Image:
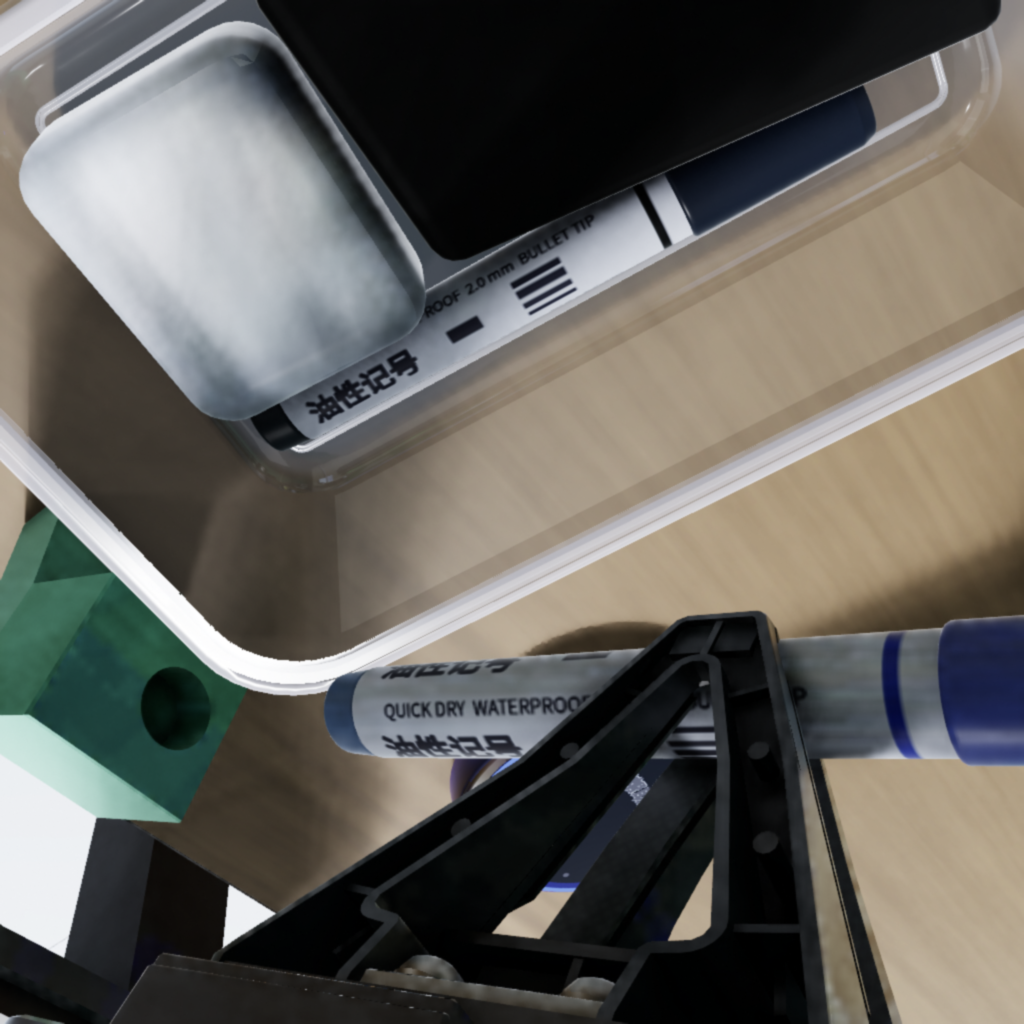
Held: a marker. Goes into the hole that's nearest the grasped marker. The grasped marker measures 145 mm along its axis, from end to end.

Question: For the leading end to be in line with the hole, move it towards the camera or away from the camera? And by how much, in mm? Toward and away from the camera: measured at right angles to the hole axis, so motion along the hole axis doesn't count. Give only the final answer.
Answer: Towards, 3.7 mm
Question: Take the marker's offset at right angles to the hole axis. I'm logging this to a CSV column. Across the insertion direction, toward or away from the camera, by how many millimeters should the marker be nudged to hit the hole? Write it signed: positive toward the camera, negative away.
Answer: 3.7
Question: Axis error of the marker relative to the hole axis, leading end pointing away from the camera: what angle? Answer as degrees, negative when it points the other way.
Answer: 0
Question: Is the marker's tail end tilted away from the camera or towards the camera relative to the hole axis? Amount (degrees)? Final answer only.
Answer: 0°
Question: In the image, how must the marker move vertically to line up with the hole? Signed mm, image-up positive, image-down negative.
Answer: +1.7 mm
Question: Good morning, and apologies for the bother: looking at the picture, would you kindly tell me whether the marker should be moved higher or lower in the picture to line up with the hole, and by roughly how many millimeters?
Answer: Higher, by 1.7 mm
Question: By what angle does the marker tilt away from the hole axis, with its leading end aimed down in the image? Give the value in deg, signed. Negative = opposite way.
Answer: 1
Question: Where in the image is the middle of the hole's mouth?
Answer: (176, 708)
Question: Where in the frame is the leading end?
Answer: (350, 713)
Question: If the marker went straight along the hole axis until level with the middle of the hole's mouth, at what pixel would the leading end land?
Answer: (191, 716)
